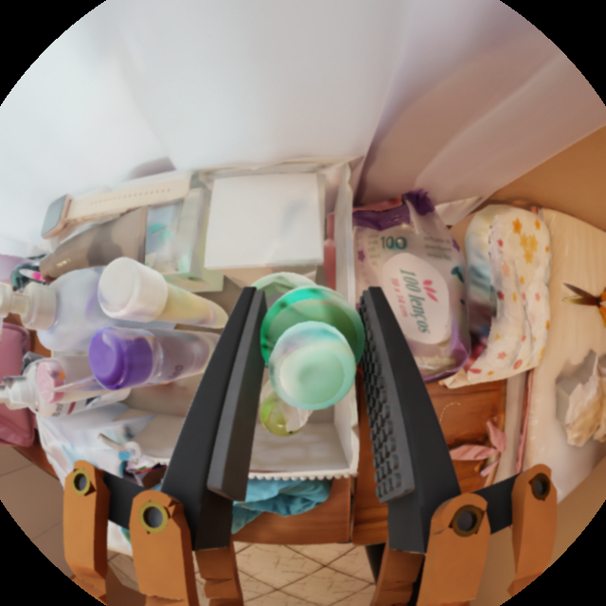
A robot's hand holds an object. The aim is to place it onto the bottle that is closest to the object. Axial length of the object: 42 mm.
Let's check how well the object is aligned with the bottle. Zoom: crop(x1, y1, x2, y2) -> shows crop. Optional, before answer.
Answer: crop(200, 220, 460, 480)
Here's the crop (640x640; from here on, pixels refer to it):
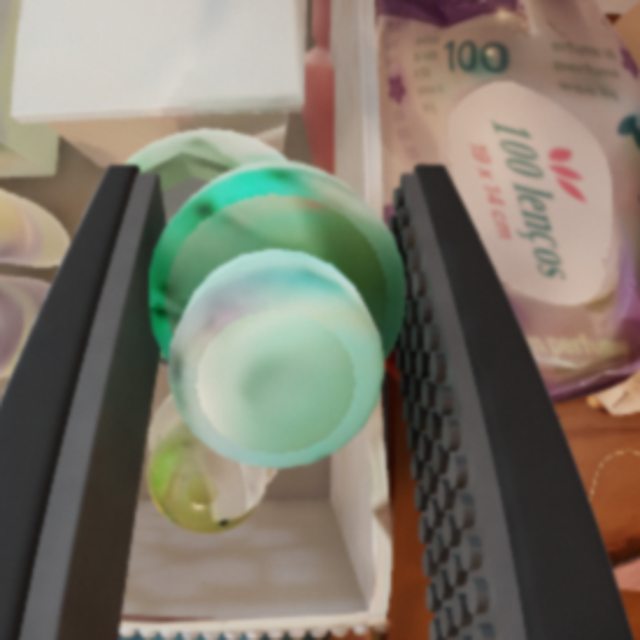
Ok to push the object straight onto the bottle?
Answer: No. Tilt the object's rear end 15.4° up in the image, pivoting on its leading end. Shift the object 14.2 mm left and 5.8 mm up in the image. Then guide it straight on.
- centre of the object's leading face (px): [276, 271]
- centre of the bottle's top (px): [188, 236]
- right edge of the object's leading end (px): [386, 270]
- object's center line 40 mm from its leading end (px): [276, 376]
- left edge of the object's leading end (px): [167, 269]
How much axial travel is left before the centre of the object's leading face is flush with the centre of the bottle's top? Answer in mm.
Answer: Hard to tell from nearly end-on: about 4 to 15 mm. A look from the side would help.
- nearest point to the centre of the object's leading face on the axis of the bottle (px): [183, 233]
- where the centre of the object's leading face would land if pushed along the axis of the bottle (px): [275, 272]
